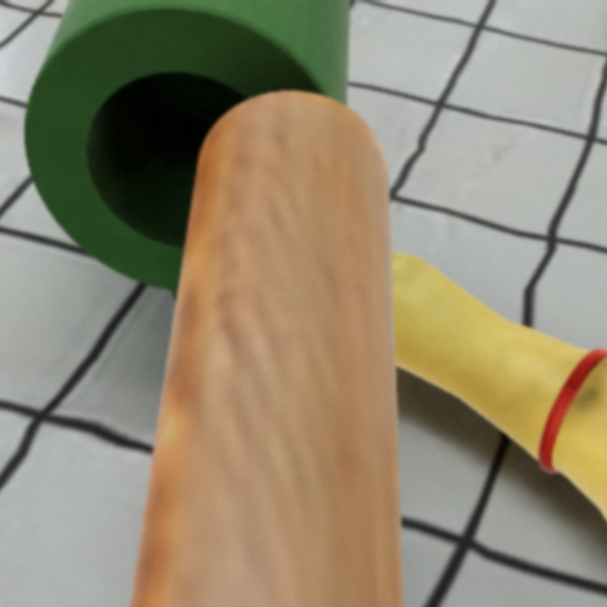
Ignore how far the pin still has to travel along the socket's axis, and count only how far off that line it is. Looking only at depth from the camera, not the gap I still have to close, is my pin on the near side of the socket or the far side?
It's on the near side.
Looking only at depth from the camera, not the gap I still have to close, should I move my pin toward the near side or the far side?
Toward the far side.
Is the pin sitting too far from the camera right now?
No
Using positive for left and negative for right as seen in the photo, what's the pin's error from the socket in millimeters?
-15 mm
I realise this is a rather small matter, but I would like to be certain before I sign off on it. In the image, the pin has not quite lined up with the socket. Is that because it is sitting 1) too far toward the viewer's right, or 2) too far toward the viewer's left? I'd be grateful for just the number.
1
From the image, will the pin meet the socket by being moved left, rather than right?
Yes
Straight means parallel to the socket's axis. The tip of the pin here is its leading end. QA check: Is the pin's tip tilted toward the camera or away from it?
The tip is tilted 2° toward the camera.
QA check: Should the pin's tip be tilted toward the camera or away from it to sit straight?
The tip should be tilted 2° away from the camera.
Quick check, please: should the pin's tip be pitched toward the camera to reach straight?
No
